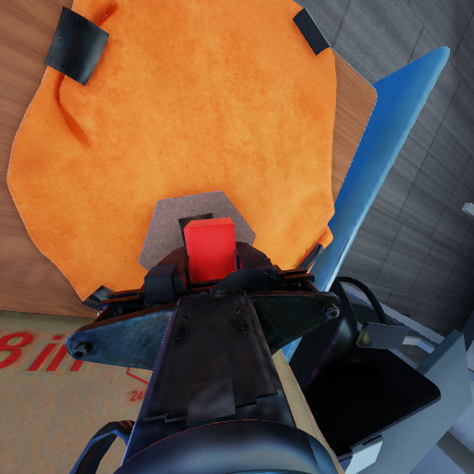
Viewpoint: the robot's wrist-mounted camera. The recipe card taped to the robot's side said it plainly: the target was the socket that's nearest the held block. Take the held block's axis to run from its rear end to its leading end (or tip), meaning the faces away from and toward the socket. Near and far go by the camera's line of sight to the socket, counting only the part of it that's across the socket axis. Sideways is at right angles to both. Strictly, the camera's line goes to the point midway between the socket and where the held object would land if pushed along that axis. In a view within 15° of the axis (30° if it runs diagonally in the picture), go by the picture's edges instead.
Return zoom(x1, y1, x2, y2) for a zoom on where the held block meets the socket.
zoom(150, 190, 290, 330)
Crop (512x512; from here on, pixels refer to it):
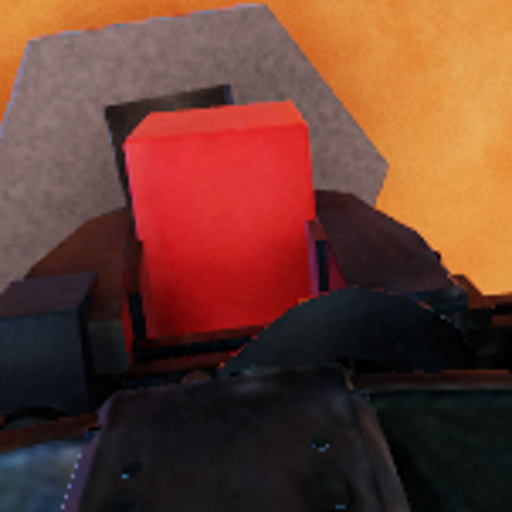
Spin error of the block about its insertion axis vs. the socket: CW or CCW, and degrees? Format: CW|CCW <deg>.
CW 4
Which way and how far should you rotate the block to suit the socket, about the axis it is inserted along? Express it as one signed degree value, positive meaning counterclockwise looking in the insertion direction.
+4°
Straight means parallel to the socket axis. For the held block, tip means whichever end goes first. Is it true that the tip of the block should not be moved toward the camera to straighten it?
No
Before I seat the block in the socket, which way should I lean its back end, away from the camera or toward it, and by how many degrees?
Away from the camera, by 5 degrees.
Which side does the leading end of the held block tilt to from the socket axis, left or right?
right
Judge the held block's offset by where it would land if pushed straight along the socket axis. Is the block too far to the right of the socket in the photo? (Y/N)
Y
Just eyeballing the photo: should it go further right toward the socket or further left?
It should go further left.
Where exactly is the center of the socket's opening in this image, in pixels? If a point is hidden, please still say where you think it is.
[192, 212]
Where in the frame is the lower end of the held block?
[236, 243]
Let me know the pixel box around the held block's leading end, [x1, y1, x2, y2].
[146, 99, 315, 375]
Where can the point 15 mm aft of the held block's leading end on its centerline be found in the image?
[236, 270]
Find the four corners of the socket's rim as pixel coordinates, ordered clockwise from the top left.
[102, 106], [230, 83], [269, 303], [156, 335]
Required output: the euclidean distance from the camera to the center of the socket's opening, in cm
16.4 cm
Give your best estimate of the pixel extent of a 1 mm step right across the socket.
4.2
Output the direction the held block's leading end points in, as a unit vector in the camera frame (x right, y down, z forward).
[-0.12, -0.23, 0.96]
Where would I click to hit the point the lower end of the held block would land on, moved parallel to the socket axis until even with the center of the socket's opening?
[215, 208]
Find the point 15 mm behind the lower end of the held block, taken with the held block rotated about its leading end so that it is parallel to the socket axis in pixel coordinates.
[251, 269]
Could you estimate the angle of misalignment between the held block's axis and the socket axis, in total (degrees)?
11°
